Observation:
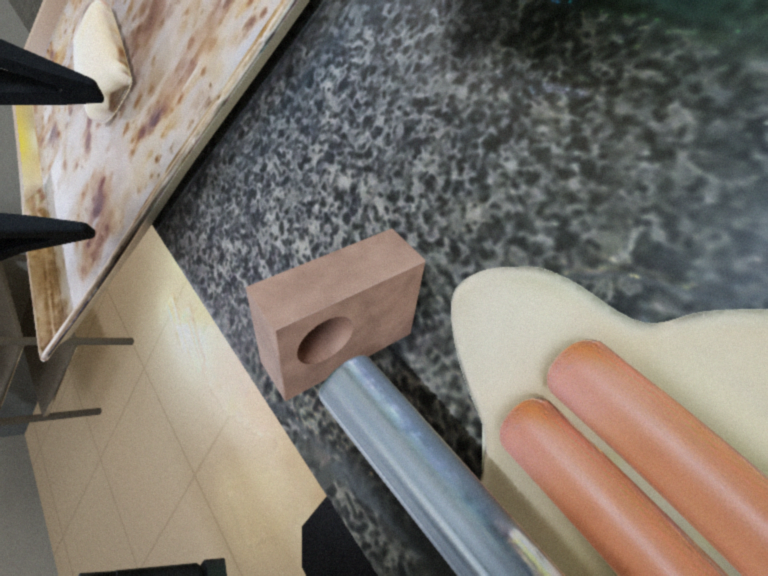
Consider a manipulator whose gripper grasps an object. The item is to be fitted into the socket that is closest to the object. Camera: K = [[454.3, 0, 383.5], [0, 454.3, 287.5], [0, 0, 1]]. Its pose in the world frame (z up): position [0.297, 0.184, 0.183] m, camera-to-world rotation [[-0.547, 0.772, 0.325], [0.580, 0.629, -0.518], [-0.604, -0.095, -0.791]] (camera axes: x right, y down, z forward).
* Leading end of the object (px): [344, 377]
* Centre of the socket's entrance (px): [326, 340]
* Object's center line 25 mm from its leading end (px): [387, 429]
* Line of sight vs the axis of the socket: 59 deg
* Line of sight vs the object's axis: 68 deg
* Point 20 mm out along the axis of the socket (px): [354, 378]
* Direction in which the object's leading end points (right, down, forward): [-0.64, -0.63, 0.45]
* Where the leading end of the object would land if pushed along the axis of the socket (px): [320, 345]
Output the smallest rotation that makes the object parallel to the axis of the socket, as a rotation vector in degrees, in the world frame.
[5, 0, -1]
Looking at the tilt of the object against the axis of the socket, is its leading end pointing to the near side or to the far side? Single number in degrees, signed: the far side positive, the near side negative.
-4
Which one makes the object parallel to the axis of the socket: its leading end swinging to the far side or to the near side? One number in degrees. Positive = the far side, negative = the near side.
4
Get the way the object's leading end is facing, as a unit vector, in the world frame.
[0.01, -1.00, 0.09]
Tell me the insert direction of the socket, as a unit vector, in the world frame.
[0.00, -1.00, 0.00]
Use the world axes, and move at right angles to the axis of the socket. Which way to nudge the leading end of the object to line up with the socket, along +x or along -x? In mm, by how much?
-x, 2.2 mm
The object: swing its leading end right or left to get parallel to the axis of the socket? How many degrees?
Right, 3 deg
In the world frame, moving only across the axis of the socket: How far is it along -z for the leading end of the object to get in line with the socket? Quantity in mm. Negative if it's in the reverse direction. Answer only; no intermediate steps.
1.6
